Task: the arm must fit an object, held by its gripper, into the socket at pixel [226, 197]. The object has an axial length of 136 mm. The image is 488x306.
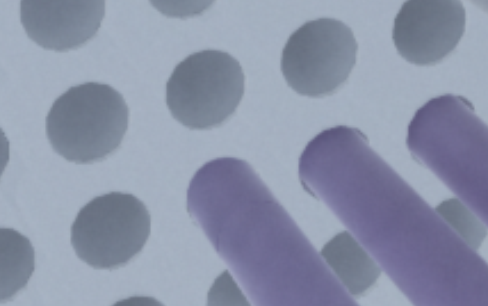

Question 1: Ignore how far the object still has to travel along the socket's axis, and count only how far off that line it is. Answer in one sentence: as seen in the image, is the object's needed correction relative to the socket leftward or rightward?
Its needed correction is rightward.

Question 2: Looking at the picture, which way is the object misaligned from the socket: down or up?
Up

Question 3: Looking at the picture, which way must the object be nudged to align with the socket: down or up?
Down
